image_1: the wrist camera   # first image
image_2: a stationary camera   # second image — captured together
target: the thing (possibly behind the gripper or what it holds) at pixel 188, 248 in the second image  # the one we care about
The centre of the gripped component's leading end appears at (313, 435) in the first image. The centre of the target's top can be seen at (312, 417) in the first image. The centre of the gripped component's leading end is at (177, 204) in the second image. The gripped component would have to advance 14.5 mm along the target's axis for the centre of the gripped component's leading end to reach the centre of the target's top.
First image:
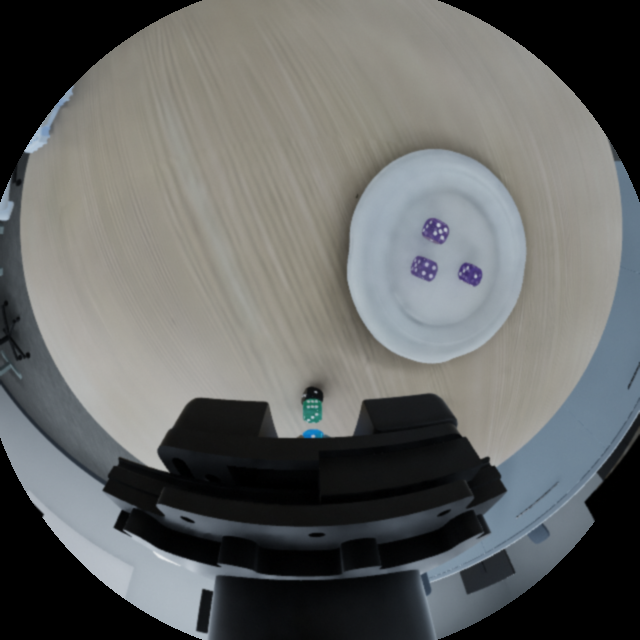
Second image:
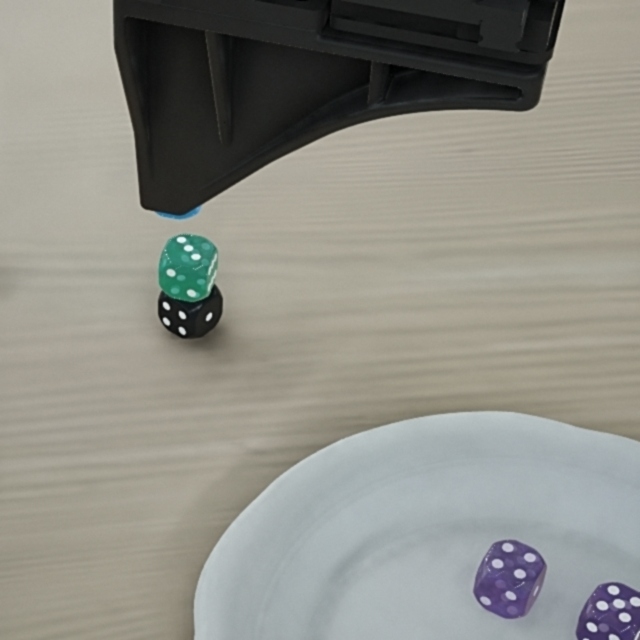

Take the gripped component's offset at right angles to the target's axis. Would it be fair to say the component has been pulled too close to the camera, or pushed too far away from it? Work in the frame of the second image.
pushed
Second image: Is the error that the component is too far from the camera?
Yes
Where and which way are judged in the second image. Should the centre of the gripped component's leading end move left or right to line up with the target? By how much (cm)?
0.32 cm right
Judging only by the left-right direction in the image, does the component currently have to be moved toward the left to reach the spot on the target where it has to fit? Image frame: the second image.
No
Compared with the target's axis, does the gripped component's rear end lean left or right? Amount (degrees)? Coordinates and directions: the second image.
0.7 degrees left
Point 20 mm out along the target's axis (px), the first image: (313, 437)
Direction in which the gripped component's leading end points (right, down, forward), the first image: [-0.04, -0.37, 0.93]
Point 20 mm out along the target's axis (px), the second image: (189, 191)
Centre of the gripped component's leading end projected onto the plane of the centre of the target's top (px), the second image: (177, 245)
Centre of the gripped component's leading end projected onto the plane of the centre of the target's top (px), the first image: (312, 420)
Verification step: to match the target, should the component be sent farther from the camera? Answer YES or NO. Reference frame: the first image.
NO
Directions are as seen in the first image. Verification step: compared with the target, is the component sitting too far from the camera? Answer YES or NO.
YES
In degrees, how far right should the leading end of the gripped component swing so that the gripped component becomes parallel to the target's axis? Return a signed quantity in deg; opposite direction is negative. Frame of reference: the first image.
-0.1
